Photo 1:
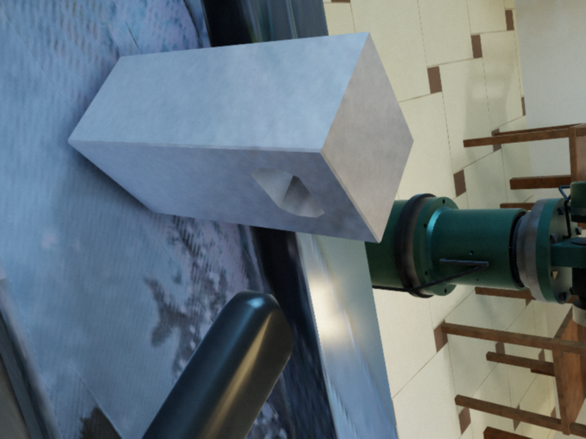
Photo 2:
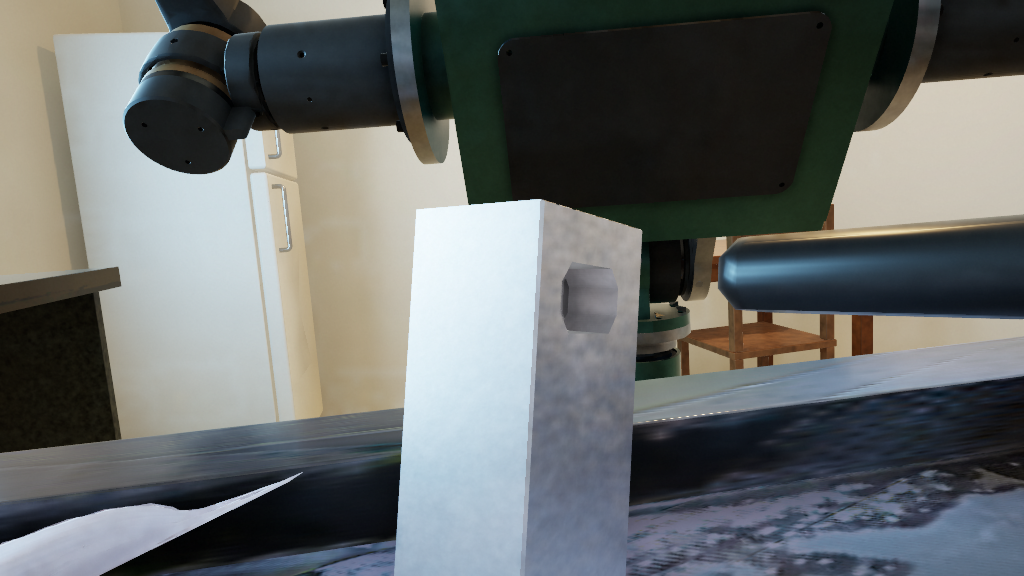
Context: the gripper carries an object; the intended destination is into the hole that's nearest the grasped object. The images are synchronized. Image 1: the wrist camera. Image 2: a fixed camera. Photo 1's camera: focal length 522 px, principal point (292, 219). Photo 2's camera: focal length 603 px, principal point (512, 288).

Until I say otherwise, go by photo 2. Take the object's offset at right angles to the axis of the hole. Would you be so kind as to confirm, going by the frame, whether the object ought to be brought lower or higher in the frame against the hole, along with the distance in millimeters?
Lower, 4.3 mm
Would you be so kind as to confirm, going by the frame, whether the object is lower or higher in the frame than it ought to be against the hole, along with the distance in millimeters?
Higher, 4.3 mm
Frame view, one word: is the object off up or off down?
up
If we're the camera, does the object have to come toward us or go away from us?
toward us
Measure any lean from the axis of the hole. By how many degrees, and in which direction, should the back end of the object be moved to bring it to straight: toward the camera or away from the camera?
16°, away from the camera
